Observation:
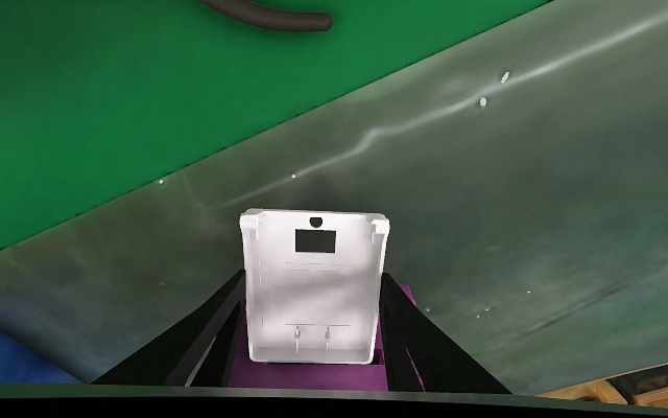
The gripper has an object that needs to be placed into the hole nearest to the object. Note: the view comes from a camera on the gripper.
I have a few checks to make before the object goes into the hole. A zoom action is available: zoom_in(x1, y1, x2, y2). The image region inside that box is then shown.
zoom_in(220, 140, 490, 410)
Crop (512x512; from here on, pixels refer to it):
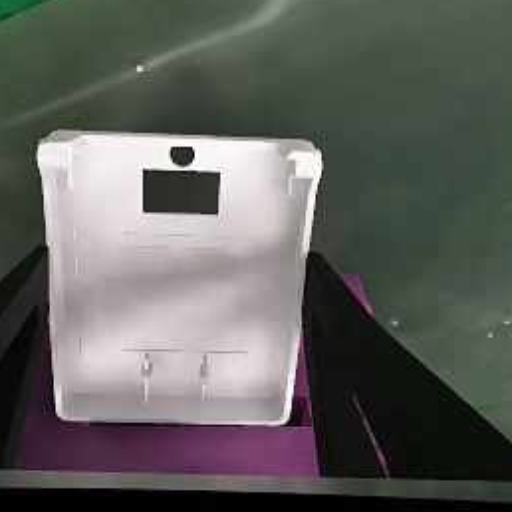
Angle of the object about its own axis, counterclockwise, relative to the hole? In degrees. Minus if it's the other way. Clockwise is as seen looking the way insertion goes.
0
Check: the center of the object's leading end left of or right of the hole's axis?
Left
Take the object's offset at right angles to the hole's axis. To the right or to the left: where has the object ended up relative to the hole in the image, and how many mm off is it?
To the left, 6.9 mm
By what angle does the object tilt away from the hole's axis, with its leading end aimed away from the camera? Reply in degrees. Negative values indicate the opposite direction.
-5
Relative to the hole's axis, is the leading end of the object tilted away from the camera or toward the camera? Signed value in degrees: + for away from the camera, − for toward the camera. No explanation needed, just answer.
-5
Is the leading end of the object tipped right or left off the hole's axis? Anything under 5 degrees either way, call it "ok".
ok
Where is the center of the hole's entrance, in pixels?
(197, 410)
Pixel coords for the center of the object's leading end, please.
(174, 410)
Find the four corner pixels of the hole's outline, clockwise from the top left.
(86, 394), (306, 396), (312, 426), (79, 425)
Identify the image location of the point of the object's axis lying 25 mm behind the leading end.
(176, 344)
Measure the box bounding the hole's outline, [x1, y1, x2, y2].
[79, 394, 312, 426]
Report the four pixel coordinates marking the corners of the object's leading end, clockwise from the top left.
(67, 395), (281, 400), (285, 427), (59, 422)
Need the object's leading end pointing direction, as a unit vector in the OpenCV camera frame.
[-0.05, 0.94, 0.35]
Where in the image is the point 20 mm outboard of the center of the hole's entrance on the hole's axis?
(198, 362)
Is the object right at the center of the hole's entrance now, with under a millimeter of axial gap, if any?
Yes
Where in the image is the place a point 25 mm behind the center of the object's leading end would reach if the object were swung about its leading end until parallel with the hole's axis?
(174, 349)
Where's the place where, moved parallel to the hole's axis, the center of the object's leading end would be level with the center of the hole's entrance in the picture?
(174, 412)
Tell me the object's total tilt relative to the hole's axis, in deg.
5
